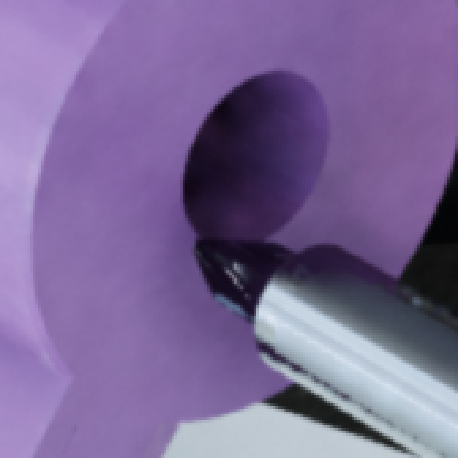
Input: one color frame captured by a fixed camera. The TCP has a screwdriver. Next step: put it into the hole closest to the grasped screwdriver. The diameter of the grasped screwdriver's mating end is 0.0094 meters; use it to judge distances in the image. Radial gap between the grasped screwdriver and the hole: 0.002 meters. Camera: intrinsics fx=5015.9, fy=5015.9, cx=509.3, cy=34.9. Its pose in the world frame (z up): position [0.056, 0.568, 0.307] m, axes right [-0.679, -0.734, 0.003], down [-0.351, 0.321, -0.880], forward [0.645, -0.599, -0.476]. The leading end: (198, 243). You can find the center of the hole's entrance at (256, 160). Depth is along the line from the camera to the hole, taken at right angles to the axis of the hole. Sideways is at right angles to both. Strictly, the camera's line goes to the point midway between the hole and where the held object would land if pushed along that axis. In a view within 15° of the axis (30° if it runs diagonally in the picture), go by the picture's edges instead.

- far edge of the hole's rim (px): (311, 192)
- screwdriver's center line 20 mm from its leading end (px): (389, 355)
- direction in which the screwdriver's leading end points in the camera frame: [-0.68, -0.35, 0.64]
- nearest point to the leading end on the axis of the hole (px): (263, 164)
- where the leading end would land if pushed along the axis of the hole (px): (191, 239)

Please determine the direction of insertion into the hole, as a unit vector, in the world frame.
[1.00, 0.00, 0.00]

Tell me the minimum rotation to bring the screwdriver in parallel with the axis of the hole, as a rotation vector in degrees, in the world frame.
[0, 0, 0]

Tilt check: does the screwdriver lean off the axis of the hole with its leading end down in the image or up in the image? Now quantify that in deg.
down, 0.2°

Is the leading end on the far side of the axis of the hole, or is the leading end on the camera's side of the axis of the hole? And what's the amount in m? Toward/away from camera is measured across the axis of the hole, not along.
camera's side, 0.0017 m

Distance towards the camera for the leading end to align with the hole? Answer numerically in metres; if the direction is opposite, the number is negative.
-0.0017
